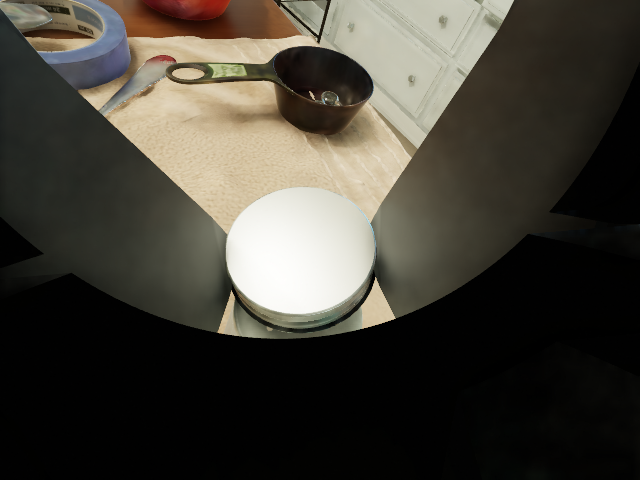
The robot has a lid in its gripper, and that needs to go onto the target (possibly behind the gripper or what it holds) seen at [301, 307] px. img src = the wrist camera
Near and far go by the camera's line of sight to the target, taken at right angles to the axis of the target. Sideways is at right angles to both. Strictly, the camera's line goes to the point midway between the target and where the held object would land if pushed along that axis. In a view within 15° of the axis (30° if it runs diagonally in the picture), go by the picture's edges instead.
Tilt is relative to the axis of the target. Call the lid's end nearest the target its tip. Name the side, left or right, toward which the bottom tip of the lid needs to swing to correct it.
left
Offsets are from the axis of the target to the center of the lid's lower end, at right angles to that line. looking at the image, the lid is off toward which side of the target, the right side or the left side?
the left side
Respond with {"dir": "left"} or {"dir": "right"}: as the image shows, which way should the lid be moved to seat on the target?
{"dir": "right"}
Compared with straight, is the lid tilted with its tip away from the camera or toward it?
It's tilted with its tip away from the camera.
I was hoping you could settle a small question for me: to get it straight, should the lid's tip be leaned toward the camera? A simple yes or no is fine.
Yes
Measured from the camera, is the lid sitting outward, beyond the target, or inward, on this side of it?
Outward
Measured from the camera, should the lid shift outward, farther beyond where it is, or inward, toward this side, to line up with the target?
Inward
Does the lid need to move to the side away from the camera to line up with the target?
No
